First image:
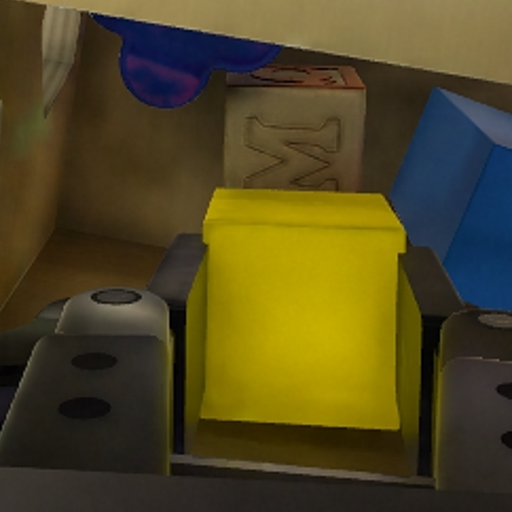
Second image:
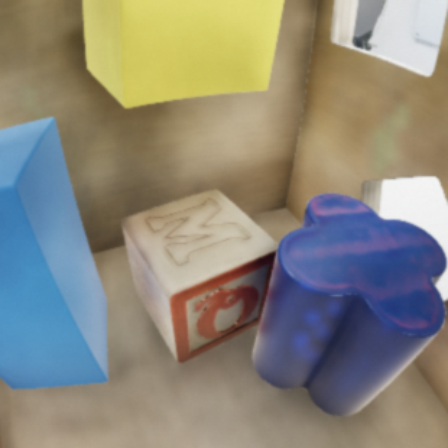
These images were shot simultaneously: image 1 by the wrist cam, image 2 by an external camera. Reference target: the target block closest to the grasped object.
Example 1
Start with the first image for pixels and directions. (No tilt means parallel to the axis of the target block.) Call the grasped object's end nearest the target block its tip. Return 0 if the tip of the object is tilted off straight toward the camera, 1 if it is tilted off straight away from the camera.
1
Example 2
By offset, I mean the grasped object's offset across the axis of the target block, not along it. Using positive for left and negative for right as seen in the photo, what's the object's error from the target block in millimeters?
+2.3 mm
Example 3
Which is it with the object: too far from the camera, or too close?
Too far from the camera, 12.6 mm.
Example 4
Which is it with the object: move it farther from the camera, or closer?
Move it closer to the camera, 12.6 mm.
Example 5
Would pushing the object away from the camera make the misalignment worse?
Yes
